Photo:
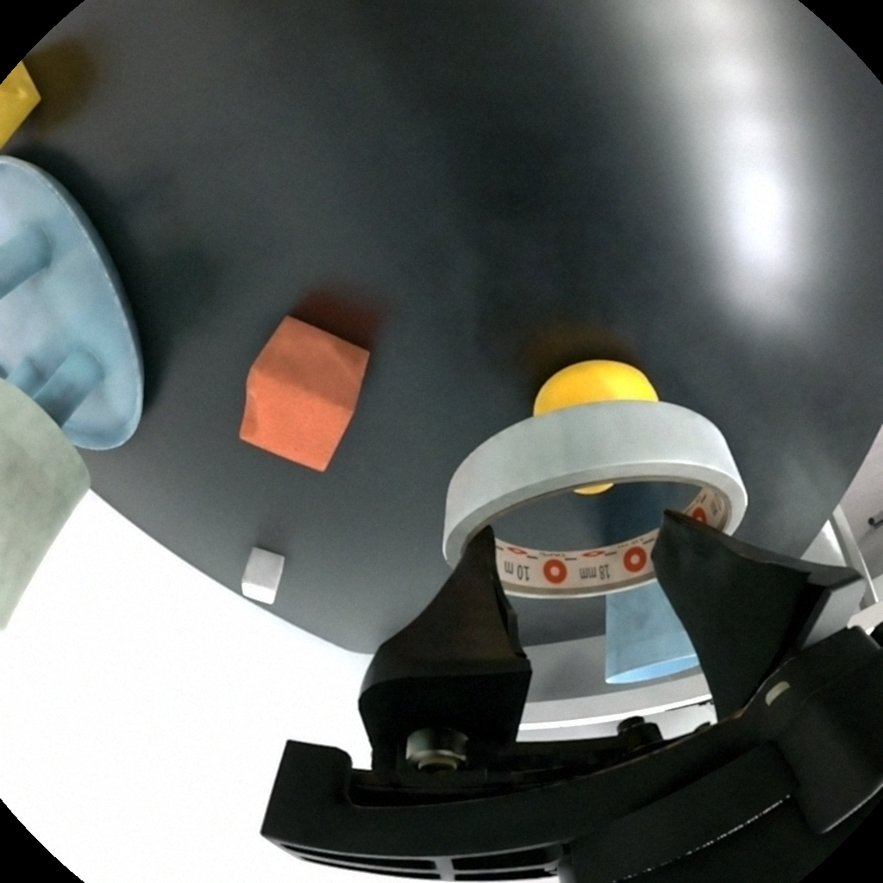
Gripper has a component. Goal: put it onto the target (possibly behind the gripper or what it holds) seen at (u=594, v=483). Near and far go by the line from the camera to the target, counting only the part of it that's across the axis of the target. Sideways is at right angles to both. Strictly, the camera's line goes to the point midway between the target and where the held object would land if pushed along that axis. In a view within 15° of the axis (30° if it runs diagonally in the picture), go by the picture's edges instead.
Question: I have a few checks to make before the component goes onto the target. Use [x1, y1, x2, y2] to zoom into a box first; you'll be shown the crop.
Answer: [390, 250, 800, 660]
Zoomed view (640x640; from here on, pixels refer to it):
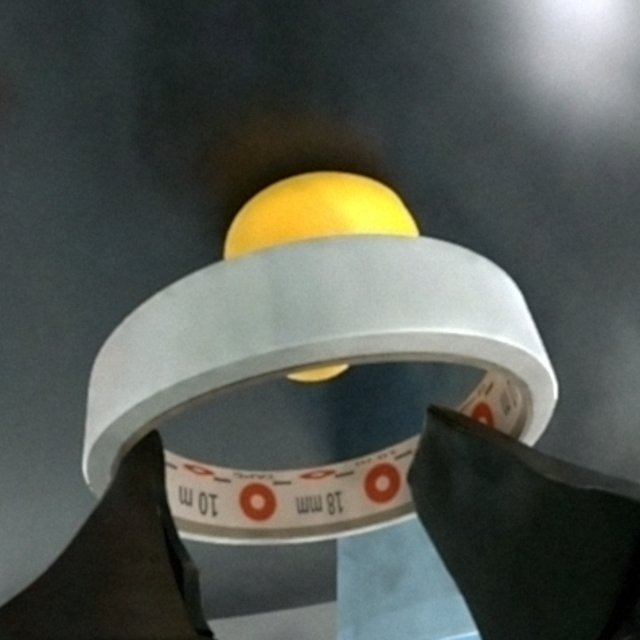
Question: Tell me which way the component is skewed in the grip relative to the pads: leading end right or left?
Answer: Right
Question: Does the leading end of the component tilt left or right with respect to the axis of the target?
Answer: Right
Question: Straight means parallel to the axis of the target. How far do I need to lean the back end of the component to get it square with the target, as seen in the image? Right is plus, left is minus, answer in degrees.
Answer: 3°
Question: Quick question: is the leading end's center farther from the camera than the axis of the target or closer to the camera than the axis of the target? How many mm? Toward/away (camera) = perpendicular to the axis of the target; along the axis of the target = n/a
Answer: Closer, 2.5 mm
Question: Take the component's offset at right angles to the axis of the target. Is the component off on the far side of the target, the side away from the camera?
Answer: No
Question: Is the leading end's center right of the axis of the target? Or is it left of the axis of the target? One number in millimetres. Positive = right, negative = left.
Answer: -2.2
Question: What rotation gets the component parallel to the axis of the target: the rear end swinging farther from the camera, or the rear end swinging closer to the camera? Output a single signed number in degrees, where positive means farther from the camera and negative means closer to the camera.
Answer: -3
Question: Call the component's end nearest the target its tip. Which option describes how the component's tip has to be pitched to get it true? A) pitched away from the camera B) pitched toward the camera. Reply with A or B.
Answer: A
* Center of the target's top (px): x=318, y=365
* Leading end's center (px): x=314, y=391
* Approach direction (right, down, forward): [0.05, -0.72, 0.69]
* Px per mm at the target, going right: 4.7
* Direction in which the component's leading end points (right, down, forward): [0.07, -0.77, 0.63]
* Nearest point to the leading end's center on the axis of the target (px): x=325, y=395
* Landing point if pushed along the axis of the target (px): x=307, y=361
